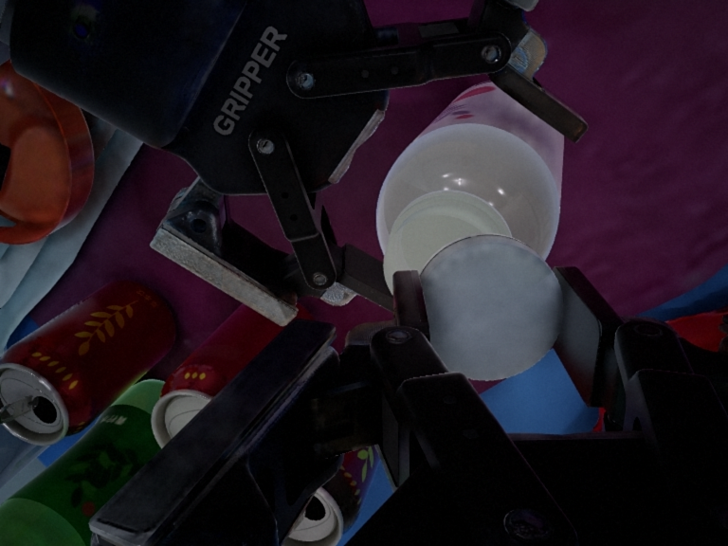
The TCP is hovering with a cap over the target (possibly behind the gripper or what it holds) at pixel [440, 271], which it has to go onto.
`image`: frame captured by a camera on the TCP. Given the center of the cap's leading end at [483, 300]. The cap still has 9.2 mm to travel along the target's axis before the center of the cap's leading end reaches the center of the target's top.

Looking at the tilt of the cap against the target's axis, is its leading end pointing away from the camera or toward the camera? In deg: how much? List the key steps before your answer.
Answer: Leading end at [483, 300]
10 mm back along its center line: [488, 313]
If it were straight, that would be at [479, 317]
The difference has a component of 5.9 px toward the camera
At about 3.33 px/mm, that's 5.9 / 3.33 = 1.8 mm
Its back end leans asin(1.8 / 10) = 10° that way, so its leading end points away from the camera
Answer: away, 10°
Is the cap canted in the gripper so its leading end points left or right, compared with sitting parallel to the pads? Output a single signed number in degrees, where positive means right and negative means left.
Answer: 2
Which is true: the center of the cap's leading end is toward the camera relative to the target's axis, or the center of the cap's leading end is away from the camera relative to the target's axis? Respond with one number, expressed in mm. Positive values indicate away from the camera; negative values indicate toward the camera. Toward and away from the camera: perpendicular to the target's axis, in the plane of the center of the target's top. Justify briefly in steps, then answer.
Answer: Leading end at [483, 300], target at [440, 271]
Gap along the axis ≈ 9.2 mm
Pushed straight on, it lands at [486, 286]
Its miss has a component of 0.8 px away from the camera
Scale that way ≈ 3.07 px/mm
Offset = 0.8 / 3.07 = 0.3 mm
Answer: 0.3
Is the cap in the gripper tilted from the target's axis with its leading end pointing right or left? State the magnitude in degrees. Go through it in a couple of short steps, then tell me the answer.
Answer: Leading end at [483, 300]
10 mm back along its center line: [488, 313]
If it were straight, that would be at [479, 317]
The difference has a component of 7.9 px right
At about 3.86 px/mm, that's 7.9 / 3.86 = 2.0 mm
Its back end leans asin(2.0 / 10) = 12° that way, so its leading end points left
Answer: left, 12°
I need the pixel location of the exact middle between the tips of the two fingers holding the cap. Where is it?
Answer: [481, 298]
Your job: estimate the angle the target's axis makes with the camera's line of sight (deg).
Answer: 26°
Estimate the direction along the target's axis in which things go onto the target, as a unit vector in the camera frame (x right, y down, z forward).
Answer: [0.28, -0.40, 0.87]
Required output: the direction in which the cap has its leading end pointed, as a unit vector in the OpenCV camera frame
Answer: [0.04, -0.30, 0.95]
